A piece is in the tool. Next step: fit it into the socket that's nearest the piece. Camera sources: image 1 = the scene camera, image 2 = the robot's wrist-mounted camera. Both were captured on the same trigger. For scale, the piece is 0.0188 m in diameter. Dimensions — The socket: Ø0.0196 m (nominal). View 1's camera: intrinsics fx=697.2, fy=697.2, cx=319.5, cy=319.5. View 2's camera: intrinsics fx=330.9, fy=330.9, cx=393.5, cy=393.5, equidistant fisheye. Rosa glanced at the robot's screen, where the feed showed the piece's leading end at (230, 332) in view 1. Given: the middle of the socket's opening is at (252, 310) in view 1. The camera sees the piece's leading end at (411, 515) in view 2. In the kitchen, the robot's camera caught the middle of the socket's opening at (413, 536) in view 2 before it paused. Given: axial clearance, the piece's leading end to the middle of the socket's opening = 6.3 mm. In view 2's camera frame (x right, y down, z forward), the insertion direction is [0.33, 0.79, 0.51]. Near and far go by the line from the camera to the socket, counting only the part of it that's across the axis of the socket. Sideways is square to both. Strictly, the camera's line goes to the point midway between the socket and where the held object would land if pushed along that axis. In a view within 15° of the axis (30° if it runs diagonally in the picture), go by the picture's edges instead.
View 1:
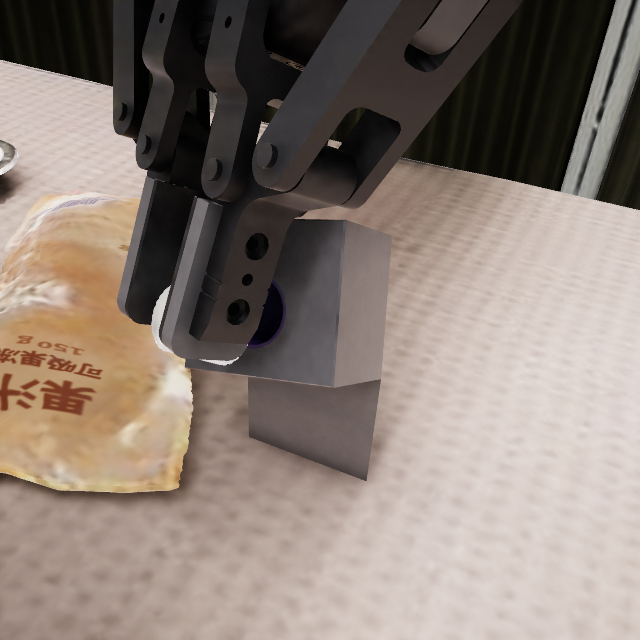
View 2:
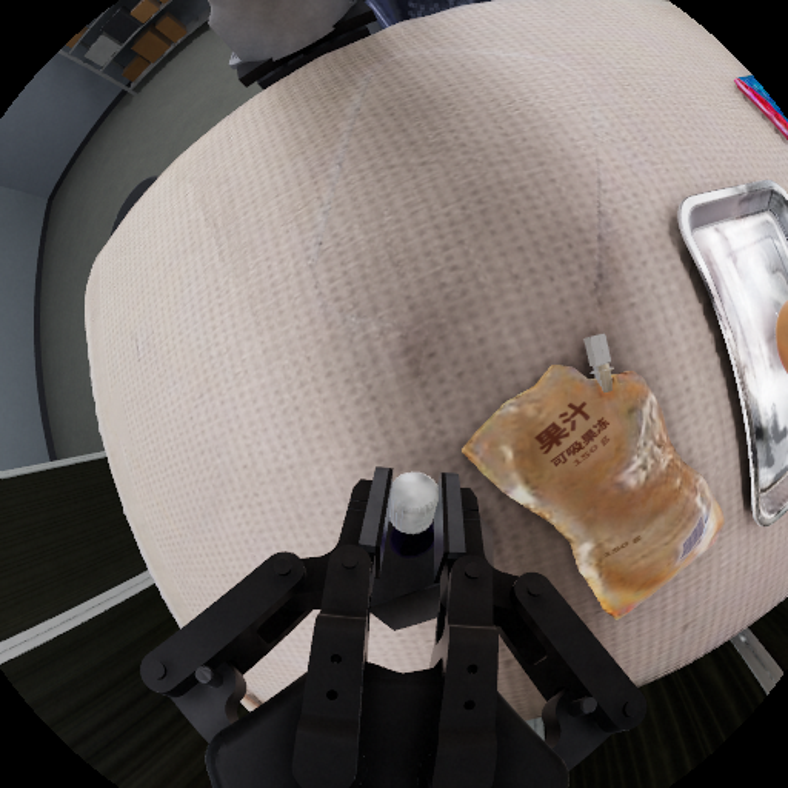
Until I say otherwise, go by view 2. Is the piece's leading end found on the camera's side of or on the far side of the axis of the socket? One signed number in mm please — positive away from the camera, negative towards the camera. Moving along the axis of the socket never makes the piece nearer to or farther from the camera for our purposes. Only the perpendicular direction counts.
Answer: 5.7

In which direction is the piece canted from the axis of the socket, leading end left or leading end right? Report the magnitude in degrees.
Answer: left, 16°

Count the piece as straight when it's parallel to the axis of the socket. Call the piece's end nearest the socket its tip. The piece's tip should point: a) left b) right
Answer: b

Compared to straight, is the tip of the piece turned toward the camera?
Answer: No

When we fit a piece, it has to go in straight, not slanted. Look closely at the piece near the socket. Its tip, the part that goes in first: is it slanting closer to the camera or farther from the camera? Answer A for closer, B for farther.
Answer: B
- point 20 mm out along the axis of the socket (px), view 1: (211, 308)
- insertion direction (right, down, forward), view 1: [0.44, 0.01, 0.90]
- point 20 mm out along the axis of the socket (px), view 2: (398, 510)
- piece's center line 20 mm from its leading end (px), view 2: (414, 490)
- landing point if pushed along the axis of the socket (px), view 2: (415, 522)
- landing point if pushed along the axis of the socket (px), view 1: (243, 331)
